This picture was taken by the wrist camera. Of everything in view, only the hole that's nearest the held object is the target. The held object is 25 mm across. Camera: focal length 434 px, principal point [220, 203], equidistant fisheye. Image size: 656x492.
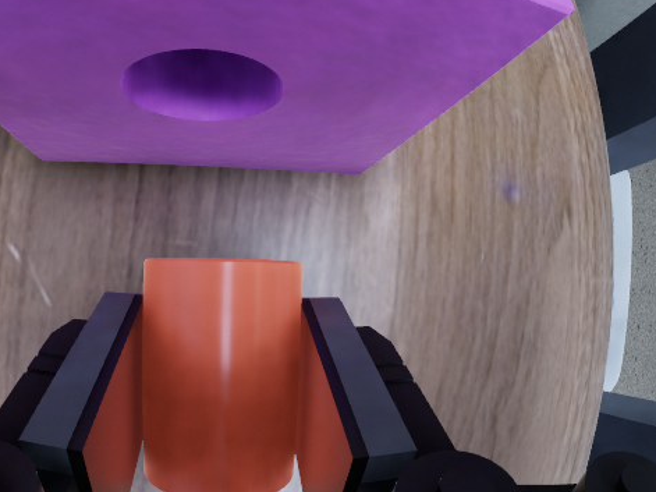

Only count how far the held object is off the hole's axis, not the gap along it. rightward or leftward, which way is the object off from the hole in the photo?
rightward
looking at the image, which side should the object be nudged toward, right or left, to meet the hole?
left
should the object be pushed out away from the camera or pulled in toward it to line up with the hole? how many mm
pushed out away from the camera, 3.1 mm
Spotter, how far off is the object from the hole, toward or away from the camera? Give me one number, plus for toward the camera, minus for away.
+3.1 mm
